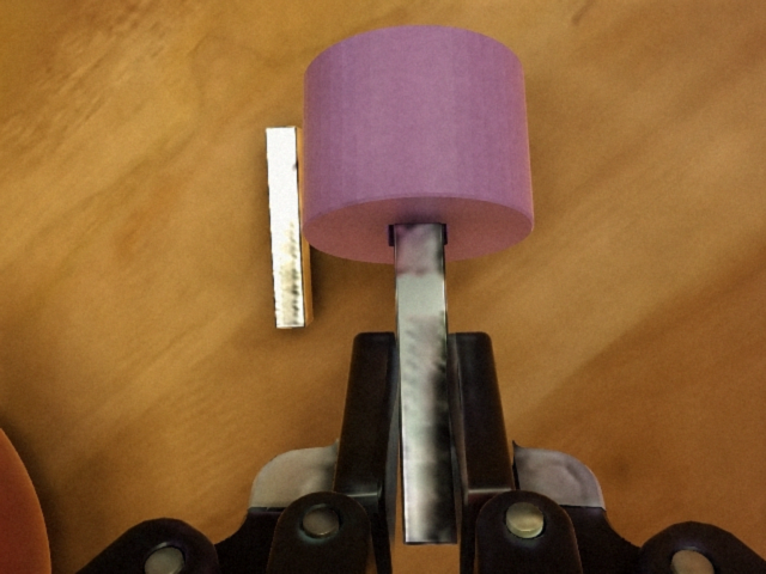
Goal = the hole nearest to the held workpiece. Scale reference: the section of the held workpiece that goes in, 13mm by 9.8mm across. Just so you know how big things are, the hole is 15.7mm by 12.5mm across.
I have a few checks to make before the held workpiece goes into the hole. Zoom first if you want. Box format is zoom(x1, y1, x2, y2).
zoom(210, 110, 610, 510)
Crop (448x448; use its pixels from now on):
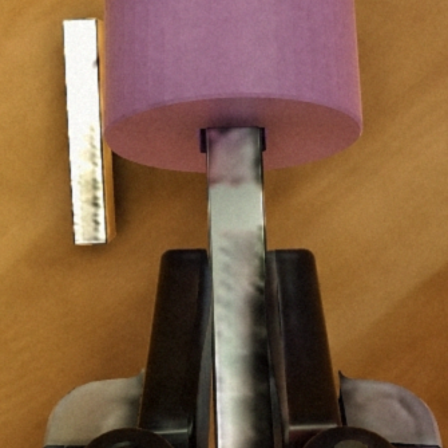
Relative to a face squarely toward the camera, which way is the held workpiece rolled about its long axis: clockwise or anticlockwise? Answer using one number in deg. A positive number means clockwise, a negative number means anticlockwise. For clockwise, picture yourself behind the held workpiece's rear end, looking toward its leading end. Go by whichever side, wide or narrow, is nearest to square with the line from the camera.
-1
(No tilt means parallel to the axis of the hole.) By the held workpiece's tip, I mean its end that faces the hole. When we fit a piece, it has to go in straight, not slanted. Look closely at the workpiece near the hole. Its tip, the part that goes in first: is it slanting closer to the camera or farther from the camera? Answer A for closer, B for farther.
B
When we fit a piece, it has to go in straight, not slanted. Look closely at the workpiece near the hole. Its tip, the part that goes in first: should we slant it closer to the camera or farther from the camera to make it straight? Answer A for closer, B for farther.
A
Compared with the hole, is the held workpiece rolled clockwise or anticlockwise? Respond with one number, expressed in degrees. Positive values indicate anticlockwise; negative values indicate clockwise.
+1
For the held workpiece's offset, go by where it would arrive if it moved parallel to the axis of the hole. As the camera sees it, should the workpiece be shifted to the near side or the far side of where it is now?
the far side
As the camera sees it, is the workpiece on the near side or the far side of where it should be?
the near side
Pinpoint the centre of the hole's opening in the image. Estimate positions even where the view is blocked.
(232, 140)
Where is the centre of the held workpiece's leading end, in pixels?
(234, 138)
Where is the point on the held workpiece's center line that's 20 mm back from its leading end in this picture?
(236, 251)
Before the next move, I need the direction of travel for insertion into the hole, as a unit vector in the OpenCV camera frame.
[-0.02, -0.97, 0.22]
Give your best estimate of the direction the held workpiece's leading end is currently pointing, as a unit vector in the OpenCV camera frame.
[0.00, -0.97, 0.26]
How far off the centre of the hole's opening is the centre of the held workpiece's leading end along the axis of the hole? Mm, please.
1.3 mm
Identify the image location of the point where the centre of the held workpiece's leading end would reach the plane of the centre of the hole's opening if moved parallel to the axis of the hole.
(234, 130)
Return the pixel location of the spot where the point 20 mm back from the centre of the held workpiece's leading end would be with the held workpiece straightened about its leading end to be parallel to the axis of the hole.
(238, 252)
